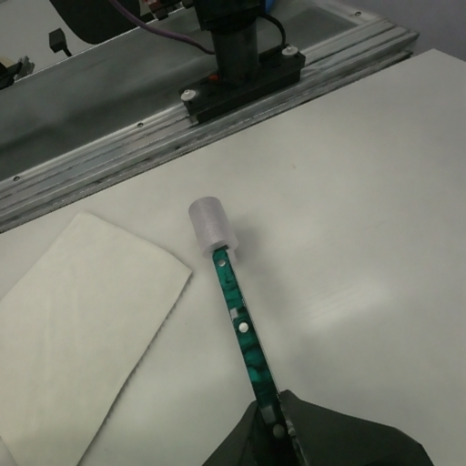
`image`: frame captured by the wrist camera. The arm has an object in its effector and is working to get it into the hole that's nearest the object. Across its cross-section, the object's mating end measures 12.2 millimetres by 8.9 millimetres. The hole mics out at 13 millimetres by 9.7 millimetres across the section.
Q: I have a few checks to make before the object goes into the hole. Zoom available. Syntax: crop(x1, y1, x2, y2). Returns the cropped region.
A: crop(170, 230, 270, 330)
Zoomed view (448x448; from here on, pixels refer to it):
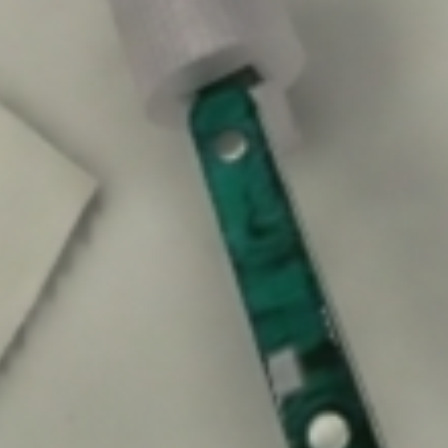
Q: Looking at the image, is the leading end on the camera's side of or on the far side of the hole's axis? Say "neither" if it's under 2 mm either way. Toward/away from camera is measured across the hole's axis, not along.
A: neither
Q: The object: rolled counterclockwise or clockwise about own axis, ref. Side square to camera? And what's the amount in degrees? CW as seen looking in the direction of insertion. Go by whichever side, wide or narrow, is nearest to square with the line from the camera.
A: Hard to tell from this view: somewhere between 2° counterclockwise and 30° counterclockwise. A closer look or another angle would help.
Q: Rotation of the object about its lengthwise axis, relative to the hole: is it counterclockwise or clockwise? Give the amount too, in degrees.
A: Hard to tell from this view: probably between 9° clockwise and 19° counterclockwise. A closer look or another angle would help.
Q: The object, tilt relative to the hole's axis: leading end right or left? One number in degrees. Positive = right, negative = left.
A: 1
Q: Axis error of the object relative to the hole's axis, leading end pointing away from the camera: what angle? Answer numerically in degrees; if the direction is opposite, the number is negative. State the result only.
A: 6
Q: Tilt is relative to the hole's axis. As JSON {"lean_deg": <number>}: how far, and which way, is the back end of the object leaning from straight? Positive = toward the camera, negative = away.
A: {"lean_deg": 6}
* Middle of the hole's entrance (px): (226, 87)
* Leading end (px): (219, 96)
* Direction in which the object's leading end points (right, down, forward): [-0.32, -0.76, 0.56]
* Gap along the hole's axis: 1.1 mm
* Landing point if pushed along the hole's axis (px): (217, 91)
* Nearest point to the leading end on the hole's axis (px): (228, 93)
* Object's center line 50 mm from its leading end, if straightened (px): (326, 381)
